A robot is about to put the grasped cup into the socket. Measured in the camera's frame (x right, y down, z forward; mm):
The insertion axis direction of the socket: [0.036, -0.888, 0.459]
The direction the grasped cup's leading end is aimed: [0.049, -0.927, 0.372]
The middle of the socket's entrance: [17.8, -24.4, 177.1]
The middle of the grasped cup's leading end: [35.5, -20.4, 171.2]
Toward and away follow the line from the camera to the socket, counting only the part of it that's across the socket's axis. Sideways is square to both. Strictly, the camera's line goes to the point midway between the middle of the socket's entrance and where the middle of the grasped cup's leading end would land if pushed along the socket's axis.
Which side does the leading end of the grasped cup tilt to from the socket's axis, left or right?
right
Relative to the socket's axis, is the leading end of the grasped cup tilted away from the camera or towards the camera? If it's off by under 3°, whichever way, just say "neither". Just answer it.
towards
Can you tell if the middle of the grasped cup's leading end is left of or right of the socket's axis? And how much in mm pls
18 mm right
